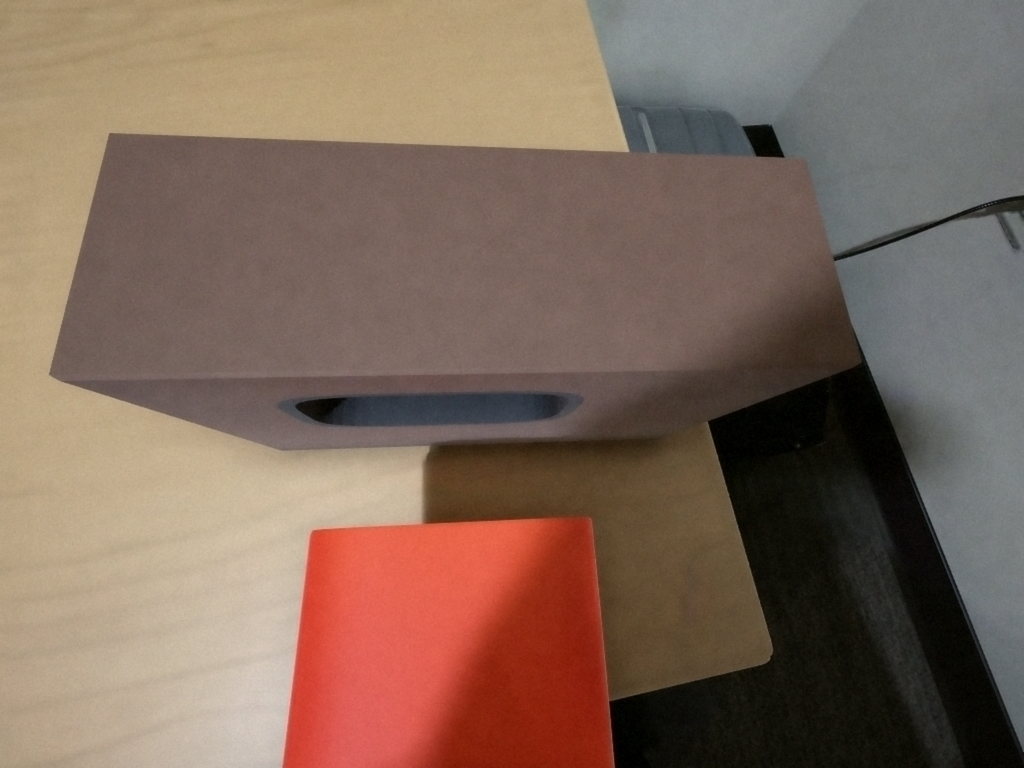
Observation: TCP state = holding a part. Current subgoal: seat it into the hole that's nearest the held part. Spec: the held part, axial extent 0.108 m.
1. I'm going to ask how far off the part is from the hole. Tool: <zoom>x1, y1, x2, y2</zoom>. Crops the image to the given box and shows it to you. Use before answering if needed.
<zoom>260, 228, 800, 768</zoom>
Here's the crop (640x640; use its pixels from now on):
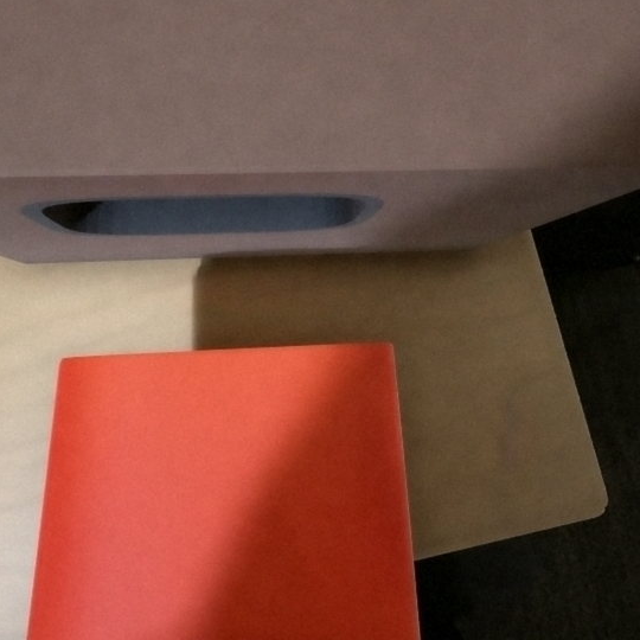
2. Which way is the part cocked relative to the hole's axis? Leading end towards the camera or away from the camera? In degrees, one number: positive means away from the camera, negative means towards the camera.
4.8
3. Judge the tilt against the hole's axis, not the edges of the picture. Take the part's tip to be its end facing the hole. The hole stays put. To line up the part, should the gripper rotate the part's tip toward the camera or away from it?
Rotate the tip 4.8° toward the camera.
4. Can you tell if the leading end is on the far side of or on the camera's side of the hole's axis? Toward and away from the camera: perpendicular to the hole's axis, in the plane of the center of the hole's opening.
camera's side
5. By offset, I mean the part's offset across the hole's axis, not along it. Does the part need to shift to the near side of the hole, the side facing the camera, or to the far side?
far
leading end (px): (232, 350)
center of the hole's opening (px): (211, 217)
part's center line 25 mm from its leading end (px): (231, 580)
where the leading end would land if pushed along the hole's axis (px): (230, 214)
